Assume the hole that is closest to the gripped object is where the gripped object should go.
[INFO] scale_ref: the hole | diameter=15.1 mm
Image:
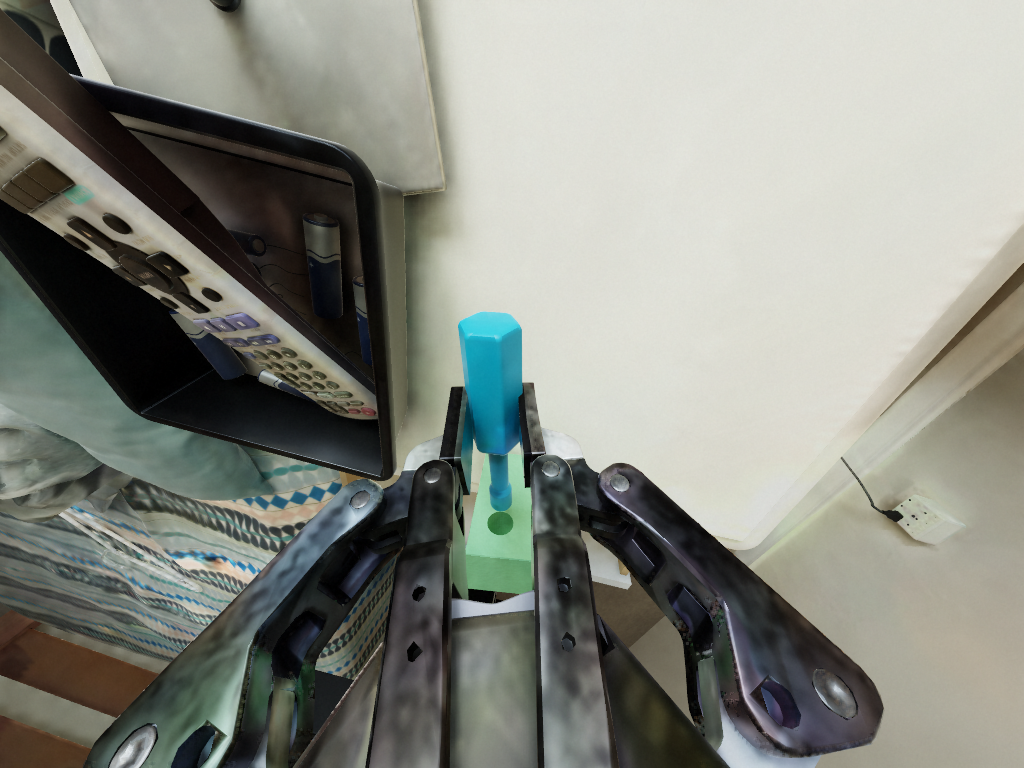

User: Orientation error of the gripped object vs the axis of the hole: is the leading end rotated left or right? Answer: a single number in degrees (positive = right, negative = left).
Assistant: +4
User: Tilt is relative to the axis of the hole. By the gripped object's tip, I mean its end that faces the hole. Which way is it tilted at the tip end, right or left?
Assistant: right
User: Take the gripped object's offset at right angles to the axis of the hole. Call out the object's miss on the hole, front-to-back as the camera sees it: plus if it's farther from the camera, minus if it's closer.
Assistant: +1.6 mm
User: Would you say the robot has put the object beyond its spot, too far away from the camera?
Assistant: Yes
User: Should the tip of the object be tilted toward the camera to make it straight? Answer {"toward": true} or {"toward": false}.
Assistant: {"toward": true}
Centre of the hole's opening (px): [500, 522]
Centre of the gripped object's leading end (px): [501, 501]
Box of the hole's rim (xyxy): [487, 511, 513, 535]
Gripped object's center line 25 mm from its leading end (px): [499, 473]
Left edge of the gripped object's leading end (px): [490, 501]
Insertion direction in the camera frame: [-0.06, 0.86, 0.50]
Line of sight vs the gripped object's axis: 31°
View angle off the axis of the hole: 35°
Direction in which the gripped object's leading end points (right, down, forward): [0.01, 0.79, 0.61]
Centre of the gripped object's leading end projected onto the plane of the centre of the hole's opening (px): [500, 520]
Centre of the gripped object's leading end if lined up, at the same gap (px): [501, 504]
